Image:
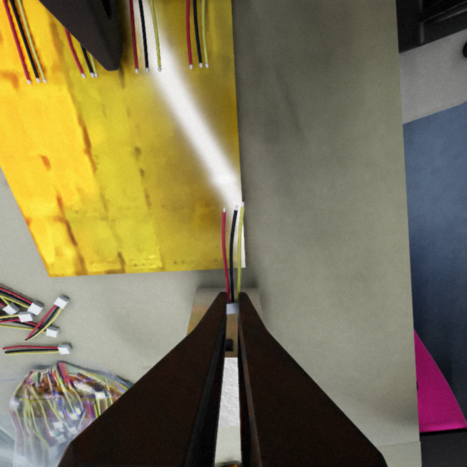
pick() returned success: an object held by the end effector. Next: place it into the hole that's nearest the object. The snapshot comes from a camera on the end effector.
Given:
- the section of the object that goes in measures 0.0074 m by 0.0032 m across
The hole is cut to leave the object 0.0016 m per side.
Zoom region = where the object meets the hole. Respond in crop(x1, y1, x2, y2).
crop(180, 230, 330, 380)
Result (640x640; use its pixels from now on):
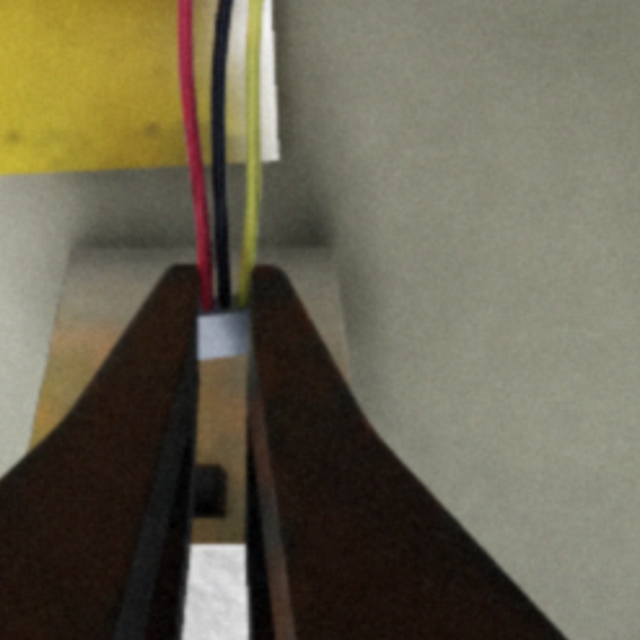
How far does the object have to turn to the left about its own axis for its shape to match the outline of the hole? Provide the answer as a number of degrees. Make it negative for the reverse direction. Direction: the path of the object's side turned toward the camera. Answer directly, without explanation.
+10
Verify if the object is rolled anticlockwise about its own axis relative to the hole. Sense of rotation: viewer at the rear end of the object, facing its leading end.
Yes
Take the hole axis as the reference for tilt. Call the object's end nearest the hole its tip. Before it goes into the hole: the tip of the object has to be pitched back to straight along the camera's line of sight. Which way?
Toward the lens
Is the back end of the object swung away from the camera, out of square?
No
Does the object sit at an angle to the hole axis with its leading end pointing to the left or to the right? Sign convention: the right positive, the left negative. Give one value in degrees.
-1
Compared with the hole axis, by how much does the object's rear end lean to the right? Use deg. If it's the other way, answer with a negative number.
+1
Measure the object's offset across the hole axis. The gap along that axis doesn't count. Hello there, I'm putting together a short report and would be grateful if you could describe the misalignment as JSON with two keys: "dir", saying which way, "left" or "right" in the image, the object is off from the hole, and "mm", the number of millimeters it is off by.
{"dir": "right", "mm": 6.0}
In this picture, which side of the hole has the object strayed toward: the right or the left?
It has strayed toward the right.
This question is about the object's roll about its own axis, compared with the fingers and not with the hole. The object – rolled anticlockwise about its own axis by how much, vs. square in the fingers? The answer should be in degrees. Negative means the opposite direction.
+11
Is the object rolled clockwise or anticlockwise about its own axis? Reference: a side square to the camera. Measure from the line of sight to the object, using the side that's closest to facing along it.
Anticlockwise
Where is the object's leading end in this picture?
[224, 349]
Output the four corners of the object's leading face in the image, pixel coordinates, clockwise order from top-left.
[192, 342], [251, 335], [256, 355], [196, 363]
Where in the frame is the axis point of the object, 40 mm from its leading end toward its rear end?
[228, 15]
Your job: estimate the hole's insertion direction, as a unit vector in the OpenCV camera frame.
[0.01, 0.90, 0.43]
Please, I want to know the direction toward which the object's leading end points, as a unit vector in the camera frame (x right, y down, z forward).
[-0.01, 0.87, 0.50]
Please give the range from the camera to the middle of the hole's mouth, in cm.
13.4 cm
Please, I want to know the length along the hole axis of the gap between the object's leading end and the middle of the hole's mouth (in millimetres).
19.9 mm
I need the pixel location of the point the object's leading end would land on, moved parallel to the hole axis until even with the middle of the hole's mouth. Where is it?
[225, 487]
